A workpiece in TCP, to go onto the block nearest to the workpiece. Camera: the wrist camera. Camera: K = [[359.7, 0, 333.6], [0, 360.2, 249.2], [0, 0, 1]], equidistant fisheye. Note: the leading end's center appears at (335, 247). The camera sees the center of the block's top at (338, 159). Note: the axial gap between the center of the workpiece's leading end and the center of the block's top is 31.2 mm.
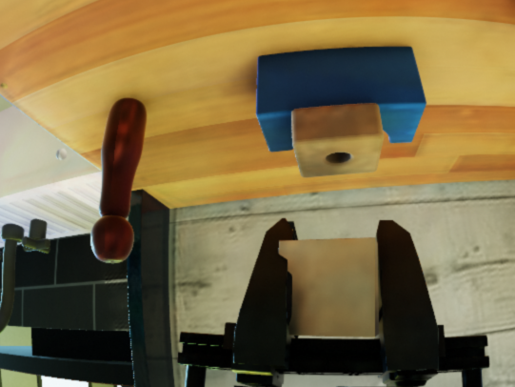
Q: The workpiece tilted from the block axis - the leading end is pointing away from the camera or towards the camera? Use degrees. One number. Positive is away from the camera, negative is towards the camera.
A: -2
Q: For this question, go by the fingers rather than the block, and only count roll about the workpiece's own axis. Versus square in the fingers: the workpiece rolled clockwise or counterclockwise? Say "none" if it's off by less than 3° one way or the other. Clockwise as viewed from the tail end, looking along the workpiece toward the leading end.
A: Counterclockwise
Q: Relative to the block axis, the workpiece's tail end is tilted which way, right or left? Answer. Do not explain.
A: Left
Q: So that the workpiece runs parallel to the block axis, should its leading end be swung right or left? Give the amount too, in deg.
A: Left, 5°
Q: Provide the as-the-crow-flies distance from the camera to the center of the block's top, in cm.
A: 12.9 cm
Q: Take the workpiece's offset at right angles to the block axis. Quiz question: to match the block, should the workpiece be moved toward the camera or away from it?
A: Toward it
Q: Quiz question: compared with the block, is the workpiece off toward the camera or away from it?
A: Away from it
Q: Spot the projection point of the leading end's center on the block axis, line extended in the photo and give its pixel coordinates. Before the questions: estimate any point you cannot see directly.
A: (347, 245)
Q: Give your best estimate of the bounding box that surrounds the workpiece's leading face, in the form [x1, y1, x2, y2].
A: [278, 237, 382, 254]
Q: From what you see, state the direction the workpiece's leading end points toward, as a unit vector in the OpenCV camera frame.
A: [0.01, -0.99, 0.17]
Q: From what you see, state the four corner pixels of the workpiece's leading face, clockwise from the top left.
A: (278, 240), (375, 237), (382, 253), (304, 254)
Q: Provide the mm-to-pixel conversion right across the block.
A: 2.8
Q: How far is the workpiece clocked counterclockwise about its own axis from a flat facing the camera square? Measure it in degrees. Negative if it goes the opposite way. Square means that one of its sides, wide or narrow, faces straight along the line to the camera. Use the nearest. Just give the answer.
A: +12
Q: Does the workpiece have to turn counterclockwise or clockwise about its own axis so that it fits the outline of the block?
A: Clockwise
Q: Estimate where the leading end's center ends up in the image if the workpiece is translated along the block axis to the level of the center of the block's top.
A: (327, 162)
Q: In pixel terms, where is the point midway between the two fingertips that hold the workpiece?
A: (336, 236)
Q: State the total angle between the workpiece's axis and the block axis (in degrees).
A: 6°
